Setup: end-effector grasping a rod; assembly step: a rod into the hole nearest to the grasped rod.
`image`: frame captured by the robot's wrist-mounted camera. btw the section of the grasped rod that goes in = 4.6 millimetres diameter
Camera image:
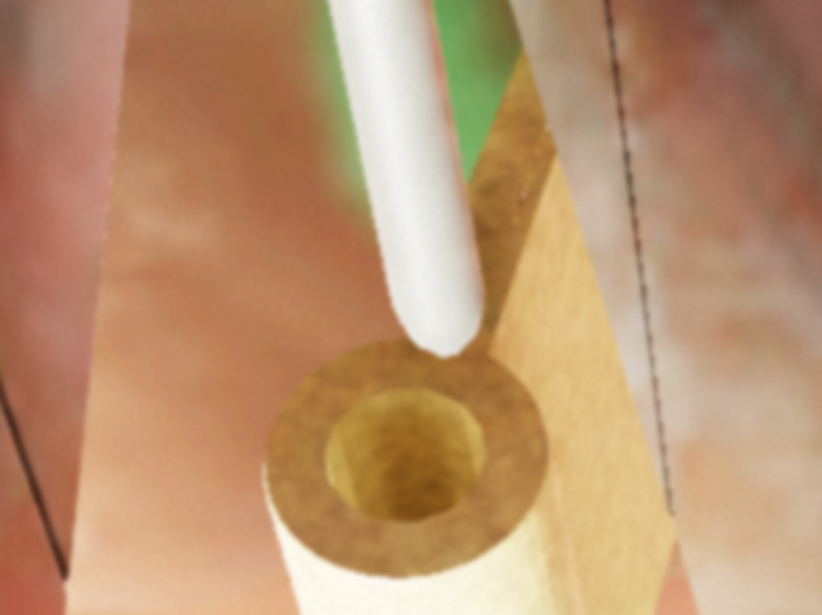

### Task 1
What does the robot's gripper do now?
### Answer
Shift the rod 0.003 m to the left and 0.002 m further from the camera. Then guide it straight in.
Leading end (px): (447, 343)
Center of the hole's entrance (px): (404, 454)
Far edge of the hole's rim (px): (390, 389)
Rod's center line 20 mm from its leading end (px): (394, 70)
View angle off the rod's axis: 37.8°
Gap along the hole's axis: 0.011 m
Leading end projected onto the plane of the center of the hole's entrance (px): (476, 475)
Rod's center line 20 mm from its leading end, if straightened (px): (388, 77)
